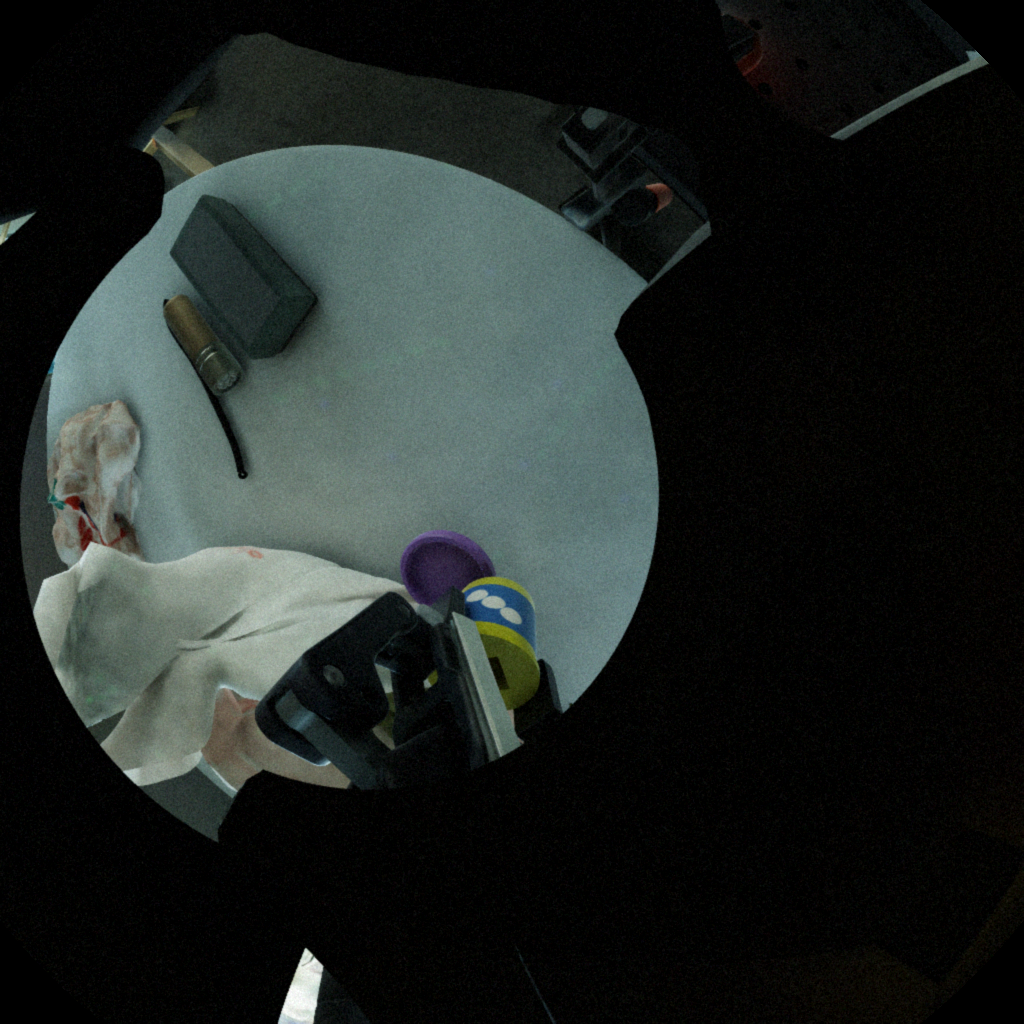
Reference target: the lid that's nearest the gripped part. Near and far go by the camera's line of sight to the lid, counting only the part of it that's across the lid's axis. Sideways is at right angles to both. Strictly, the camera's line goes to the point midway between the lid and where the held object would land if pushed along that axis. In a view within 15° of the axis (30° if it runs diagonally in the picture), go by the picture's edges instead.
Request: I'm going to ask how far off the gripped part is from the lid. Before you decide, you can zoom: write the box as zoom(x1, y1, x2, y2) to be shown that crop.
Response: zoom(330, 430, 670, 770)
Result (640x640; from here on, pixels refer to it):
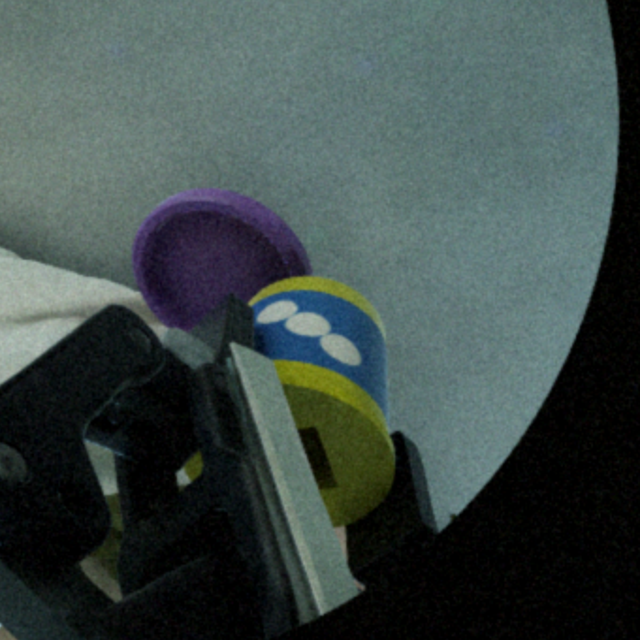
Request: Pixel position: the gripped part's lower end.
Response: (313, 333)
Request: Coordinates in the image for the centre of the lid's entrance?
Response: (216, 282)
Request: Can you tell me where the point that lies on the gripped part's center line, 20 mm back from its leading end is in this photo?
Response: (303, 382)
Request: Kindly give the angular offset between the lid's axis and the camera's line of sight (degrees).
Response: 38
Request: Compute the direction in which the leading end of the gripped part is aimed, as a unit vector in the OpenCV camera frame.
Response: [0.09, -0.41, 0.91]
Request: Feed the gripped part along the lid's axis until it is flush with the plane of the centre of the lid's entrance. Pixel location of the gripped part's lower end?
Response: (318, 323)
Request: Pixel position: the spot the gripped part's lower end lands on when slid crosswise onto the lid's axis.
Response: (209, 291)
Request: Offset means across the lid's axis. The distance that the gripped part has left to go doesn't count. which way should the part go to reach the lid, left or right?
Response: left
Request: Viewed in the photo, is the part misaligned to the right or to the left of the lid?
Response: Right
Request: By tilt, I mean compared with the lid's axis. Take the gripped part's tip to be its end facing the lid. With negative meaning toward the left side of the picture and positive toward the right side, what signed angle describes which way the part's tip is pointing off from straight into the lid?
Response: -8°
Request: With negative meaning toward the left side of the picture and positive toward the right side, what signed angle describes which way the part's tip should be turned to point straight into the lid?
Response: +8°
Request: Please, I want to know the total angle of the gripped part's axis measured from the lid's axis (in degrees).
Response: 8
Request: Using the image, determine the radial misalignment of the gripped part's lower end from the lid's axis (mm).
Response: 30
